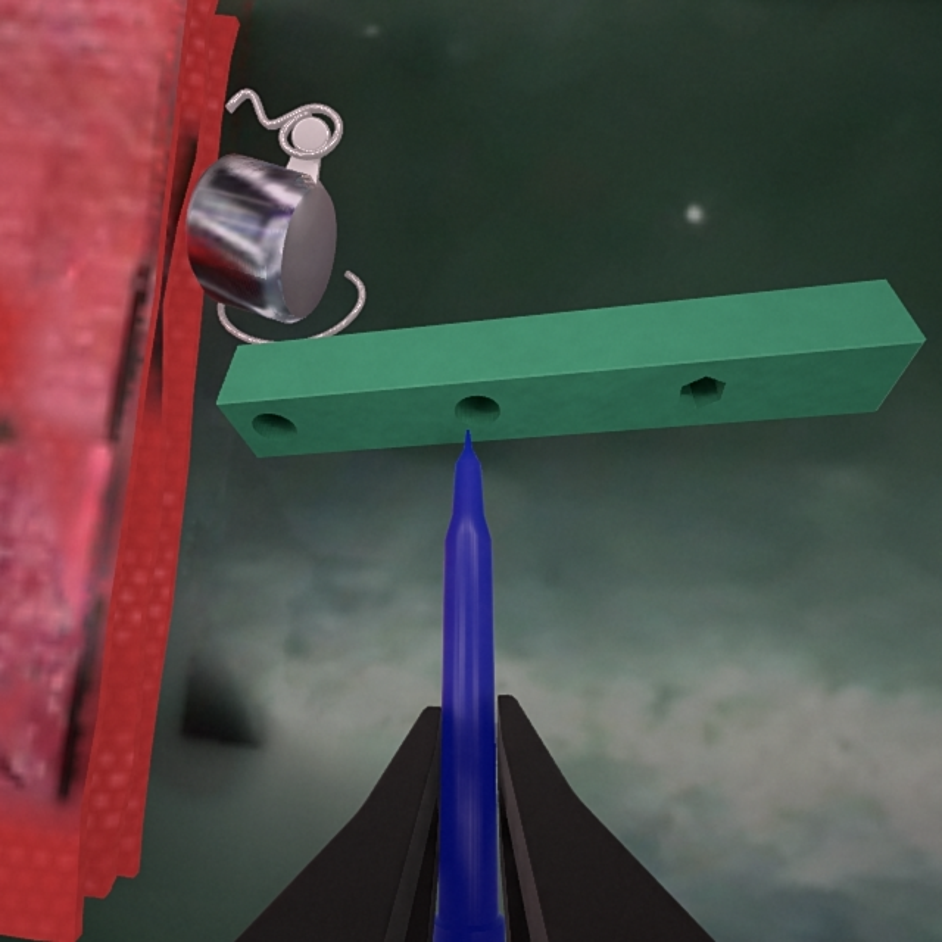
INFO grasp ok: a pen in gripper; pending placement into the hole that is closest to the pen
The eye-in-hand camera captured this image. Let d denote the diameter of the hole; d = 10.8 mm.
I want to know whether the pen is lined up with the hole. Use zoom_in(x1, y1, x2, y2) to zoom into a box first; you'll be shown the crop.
zoom_in(370, 370, 550, 550)
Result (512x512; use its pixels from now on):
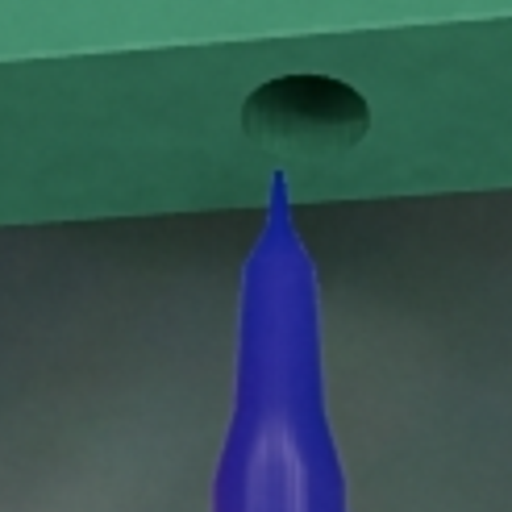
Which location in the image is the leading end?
[279, 172]
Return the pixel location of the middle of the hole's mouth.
[305, 118]
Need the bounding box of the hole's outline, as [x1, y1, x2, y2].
[240, 73, 370, 160]
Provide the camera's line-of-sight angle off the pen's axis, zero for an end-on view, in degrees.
63
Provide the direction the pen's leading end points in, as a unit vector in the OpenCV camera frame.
[0.00, -0.92, 0.39]
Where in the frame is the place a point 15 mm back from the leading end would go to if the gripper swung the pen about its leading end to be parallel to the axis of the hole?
[274, 321]
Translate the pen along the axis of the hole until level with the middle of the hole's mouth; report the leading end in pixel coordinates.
[279, 139]
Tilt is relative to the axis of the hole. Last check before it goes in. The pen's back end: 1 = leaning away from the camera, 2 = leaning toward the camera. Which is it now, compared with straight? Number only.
1
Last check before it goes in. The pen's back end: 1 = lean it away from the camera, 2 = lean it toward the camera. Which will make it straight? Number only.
2
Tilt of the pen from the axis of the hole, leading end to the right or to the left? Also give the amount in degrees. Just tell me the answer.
1° left
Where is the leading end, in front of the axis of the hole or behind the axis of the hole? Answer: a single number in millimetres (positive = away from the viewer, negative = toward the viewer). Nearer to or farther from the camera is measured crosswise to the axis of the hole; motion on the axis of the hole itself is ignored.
+2.8
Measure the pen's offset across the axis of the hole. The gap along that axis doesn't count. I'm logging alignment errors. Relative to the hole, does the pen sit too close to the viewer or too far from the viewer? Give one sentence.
It sits too far from the viewer.
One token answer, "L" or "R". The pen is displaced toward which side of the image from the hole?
L
